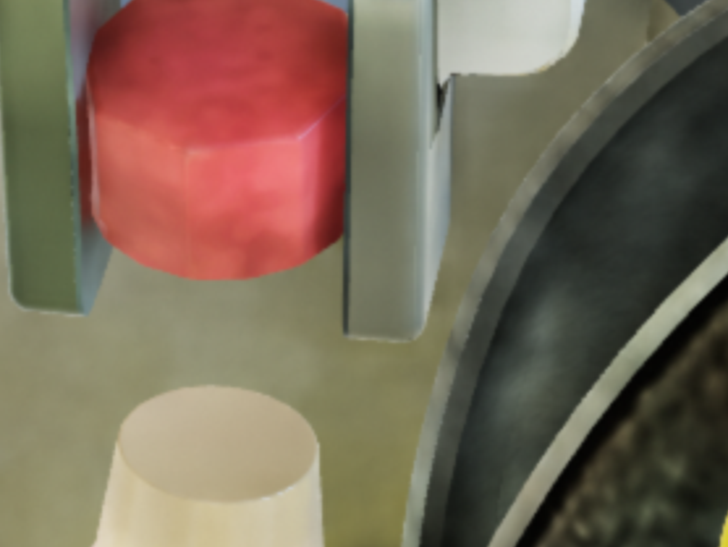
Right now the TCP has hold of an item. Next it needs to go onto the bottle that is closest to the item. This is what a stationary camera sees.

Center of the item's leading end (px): [225, 189]
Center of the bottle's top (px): [218, 442]
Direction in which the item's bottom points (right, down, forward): [0.03, 0.75, 0.66]
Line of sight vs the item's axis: 50 degrees
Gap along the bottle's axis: 25.6 mm
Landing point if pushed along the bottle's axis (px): [209, 426]

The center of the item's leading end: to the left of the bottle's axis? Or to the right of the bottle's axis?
Left

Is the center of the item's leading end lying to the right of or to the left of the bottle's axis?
Left

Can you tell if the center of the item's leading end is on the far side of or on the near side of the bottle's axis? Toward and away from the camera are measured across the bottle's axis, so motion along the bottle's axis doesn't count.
Far side

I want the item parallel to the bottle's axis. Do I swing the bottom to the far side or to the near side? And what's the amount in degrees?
7 degrees to the near side

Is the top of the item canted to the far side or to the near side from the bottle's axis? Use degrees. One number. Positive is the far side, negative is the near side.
-7

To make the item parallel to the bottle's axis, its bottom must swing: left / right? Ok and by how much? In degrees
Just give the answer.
4 degrees left

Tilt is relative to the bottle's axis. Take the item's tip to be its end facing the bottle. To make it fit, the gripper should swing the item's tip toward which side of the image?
Left
